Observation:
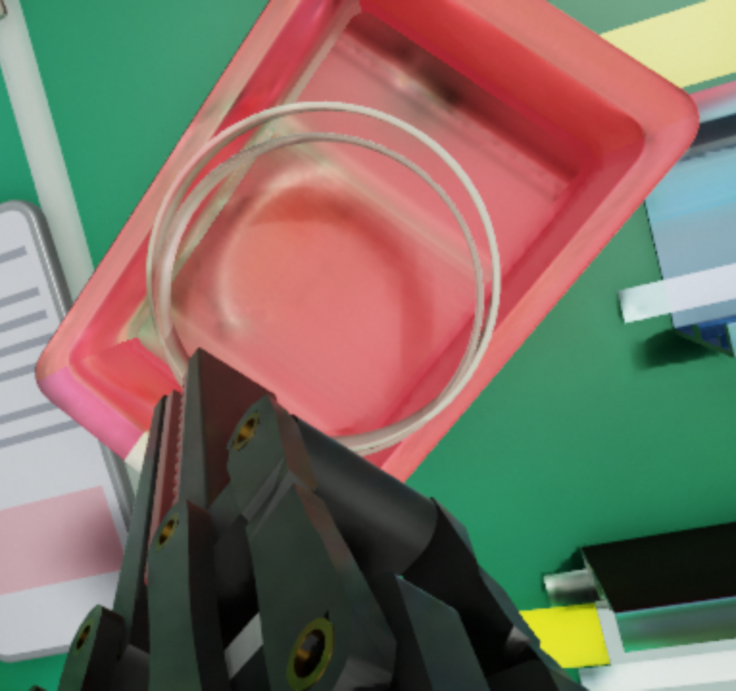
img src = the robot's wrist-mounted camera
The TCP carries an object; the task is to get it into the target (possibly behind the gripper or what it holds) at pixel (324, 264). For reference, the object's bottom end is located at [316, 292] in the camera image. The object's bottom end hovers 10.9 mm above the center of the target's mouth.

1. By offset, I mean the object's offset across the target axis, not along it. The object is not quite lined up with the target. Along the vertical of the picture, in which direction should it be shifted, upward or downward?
Upward
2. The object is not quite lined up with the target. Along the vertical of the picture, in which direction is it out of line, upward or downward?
Downward
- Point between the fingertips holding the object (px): [214, 407]
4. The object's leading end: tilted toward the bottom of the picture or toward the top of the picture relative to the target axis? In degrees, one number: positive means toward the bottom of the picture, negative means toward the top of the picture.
-3
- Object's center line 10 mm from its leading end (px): [309, 297]
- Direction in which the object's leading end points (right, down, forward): [0.32, -0.19, 0.93]
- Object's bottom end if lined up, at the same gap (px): [319, 266]
